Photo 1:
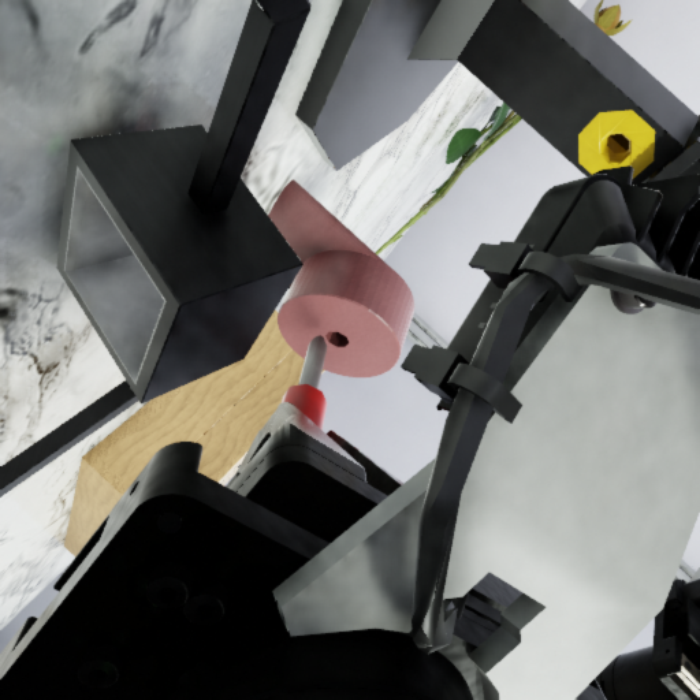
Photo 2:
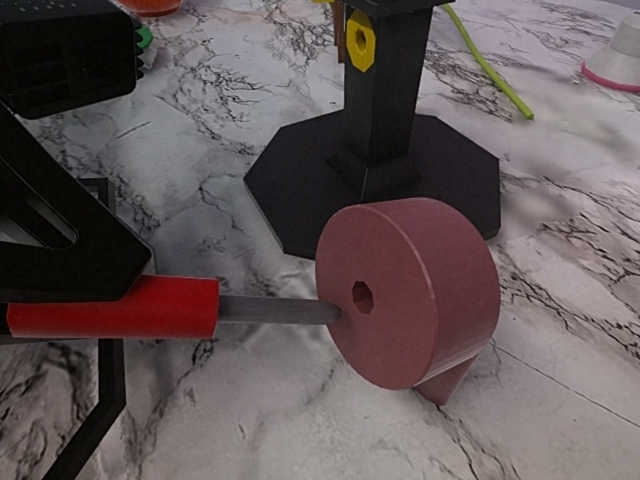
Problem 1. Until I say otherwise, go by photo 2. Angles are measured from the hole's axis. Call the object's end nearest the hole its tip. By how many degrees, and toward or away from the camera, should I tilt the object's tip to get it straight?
6 degrees, away from the camera.
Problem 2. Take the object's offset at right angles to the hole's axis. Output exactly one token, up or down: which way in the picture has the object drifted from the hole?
down
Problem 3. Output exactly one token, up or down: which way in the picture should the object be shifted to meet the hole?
up
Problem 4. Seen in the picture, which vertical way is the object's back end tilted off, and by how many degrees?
Up, 17°
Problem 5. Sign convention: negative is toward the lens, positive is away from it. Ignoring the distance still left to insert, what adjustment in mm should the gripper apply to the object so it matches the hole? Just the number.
-6.8
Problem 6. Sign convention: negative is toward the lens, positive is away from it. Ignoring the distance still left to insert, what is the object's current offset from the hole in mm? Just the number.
6.8
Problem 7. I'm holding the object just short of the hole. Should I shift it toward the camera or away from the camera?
I should shift it toward the camera.
